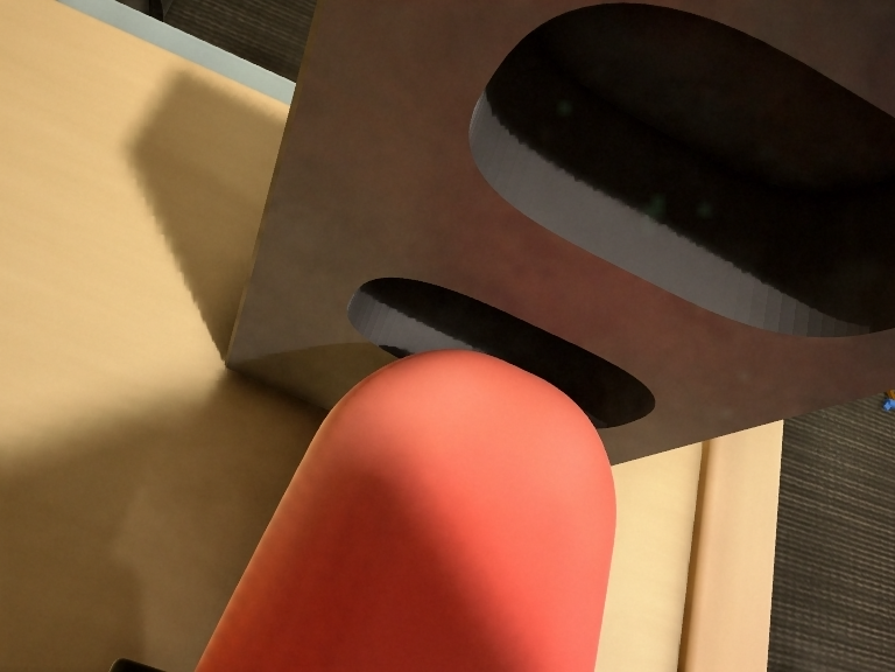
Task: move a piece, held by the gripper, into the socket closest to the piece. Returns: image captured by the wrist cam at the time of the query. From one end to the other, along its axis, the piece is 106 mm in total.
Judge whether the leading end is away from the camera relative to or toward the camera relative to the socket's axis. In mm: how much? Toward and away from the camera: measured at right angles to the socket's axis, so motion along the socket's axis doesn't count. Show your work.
Leading end at (500, 374), socket at (497, 362)
Gap along the axis ≈ 2.8 mm
Pushed straight in, it lands at (506, 353)
Its miss has a component of 10.8 px toward the camera
Scale that way ≈ 3.32 px/mm
Offset = 10.8 / 3.32 = 3.3 mm
Answer: 3.3 mm toward
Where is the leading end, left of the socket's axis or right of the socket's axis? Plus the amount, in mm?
0.8 mm right
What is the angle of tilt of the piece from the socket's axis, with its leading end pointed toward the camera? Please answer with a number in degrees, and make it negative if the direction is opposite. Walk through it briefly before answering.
If it were straight, the piece would be seen about 67° from end-on
It's seen about 68° from end-on
Its rear end leans 68 - 67 = 1° away from the camera, so its leading end points toward the camera
Answer: 1
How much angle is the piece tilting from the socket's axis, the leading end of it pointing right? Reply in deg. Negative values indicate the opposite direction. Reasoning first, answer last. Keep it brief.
Leading end at (500, 374)
30 mm back along its center line: (416, 635)
If it were straight, that would be at (421, 636)
The difference has a component of 5.2 px left
At about 9.89 px/mm, that's 5.2 / 9.89 = 0.5 mm
Its rear end leans asin(0.5 / 30) = 1° that way, so its leading end points right
Answer: 1
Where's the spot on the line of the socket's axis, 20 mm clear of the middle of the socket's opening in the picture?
(450, 518)
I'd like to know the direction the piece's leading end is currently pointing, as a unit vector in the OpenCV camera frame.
[0.31, -0.86, 0.40]
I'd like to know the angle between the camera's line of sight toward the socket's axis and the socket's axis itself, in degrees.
67
